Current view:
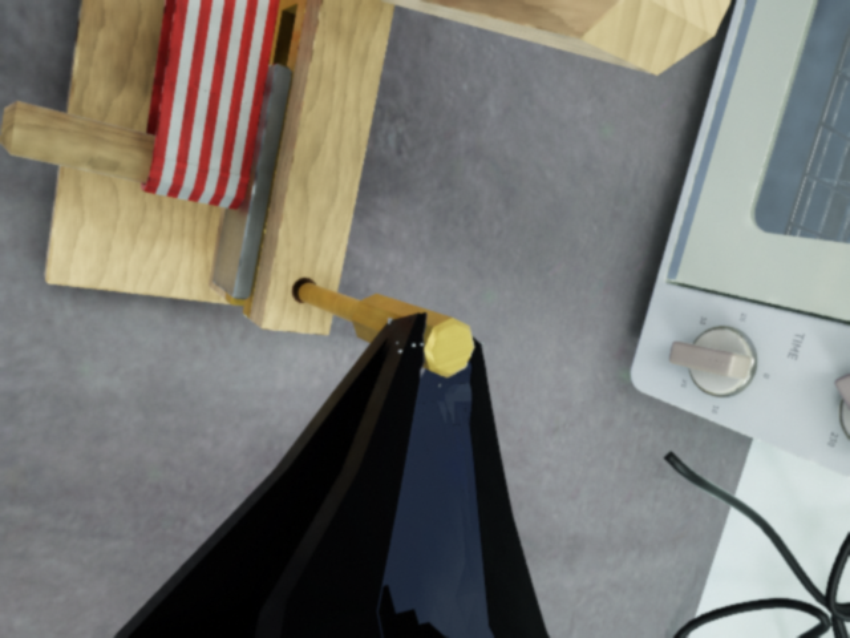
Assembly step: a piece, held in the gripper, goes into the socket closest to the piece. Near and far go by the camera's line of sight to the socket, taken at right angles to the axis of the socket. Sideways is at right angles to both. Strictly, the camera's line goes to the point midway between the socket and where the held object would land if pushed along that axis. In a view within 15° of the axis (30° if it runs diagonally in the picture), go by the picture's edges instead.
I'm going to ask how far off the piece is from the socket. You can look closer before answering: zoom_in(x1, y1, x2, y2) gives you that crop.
zoom_in(250, 230, 390, 370)
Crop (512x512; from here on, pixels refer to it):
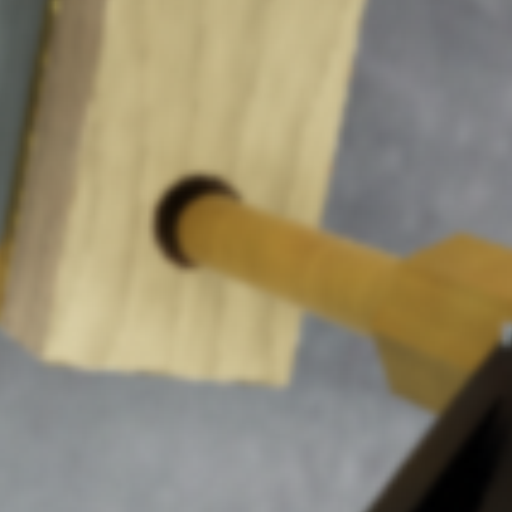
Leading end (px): (205, 228)
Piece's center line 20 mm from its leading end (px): (309, 268)
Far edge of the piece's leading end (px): (235, 244)
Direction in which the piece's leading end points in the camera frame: [-0.54, -0.18, 0.82]
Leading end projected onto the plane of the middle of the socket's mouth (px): (200, 225)
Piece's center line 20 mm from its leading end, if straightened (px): (304, 282)

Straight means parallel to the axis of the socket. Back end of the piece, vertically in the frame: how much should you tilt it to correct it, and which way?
3°, down

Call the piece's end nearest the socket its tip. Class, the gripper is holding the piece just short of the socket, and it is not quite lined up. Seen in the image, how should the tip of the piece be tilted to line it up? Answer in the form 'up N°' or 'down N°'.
up 3°
